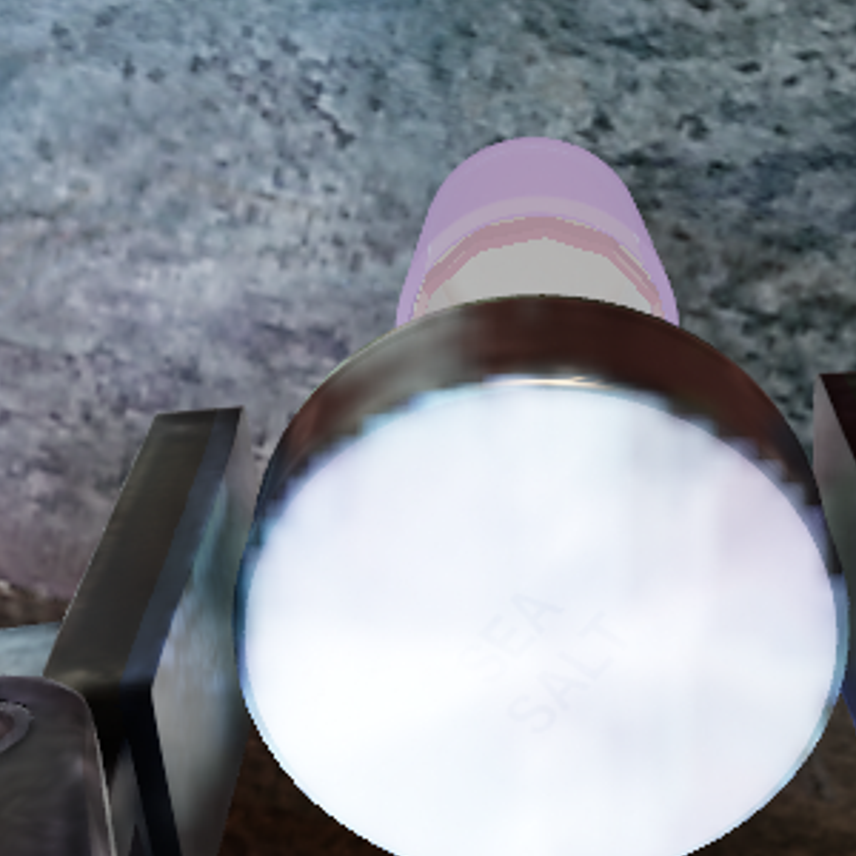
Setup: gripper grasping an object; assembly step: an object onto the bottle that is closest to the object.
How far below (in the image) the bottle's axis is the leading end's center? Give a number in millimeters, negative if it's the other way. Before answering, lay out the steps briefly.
Leading end at (536, 550), bottle at (538, 362)
Gap along the axis ≈ 99.6 mm
Pushed straight on, it lands at (528, 284)
Its miss has a component of 78.3 px up in the image
Scale that way ≈ 6.88 px/mm
Offset = 78.3 / 6.88 = 11.4 mm
=> -11.4

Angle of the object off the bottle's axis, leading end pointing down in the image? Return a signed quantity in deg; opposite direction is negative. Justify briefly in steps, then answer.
Leading end at (536, 550)
10 mm back along its center line: (538, 623)
If it were straight, that would be at (538, 601)
The difference has a component of 22.1 px down in the image
At about 12.59 px/mm, that's 22.1 / 12.59 = 1.8 mm
Its tail end leans asin(1.8 / 10) = 10° that way, so its leading end points up in the image
=> -10

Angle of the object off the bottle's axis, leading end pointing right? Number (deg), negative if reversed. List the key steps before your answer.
Leading end at (536, 550)
10 mm back along its center line: (538, 623)
If it were straight, that would be at (538, 601)
The difference has a component of 0.1 px right
At about 13.62 px/mm, that's 0.1 / 13.62 = 0.0 mm
Its tail end leans asin(0.0 / 10) = 0° that way
=> 0

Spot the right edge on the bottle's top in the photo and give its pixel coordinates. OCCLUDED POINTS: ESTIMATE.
(673, 363)

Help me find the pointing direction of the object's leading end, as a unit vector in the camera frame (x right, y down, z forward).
[0.03, -0.42, 0.91]

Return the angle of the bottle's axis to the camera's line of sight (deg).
15

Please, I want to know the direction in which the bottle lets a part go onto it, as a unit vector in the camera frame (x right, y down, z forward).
[0.03, -0.25, 0.97]

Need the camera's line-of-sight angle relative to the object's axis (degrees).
32

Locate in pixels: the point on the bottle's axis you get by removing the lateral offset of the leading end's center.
(553, 682)
